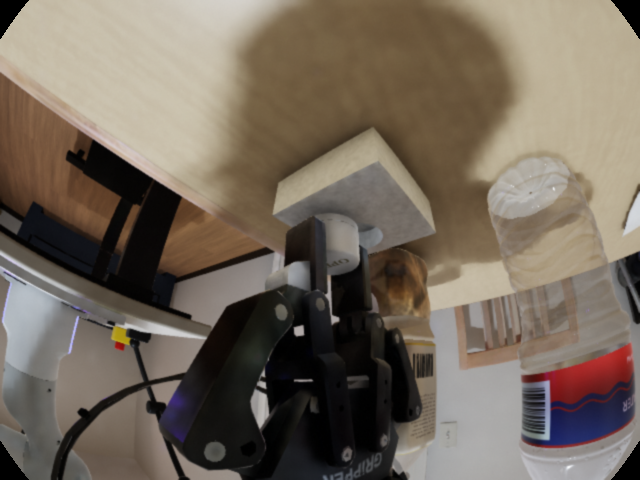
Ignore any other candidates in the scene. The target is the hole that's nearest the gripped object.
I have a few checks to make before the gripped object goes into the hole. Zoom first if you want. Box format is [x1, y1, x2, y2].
[200, 120, 390, 310]
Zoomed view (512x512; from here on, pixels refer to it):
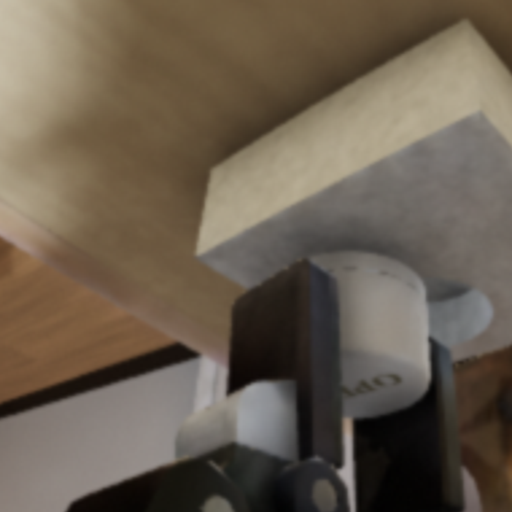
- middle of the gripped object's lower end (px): (348, 296)
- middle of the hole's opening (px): (420, 316)
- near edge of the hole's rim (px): (424, 276)
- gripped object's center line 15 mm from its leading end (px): (350, 361)
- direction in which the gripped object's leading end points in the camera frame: [0.00, -0.85, 0.52]
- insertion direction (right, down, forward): [0.05, -0.87, 0.49]
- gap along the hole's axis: 0.29 cm
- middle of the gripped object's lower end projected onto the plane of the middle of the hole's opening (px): (348, 284)
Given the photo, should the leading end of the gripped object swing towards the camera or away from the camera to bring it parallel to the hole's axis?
towards
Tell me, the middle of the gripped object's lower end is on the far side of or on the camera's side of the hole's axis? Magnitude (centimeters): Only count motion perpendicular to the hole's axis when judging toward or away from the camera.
1.31 cm to the camera's side
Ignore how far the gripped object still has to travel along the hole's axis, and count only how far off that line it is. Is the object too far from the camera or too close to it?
Too close to the camera, by 13.1 mm.
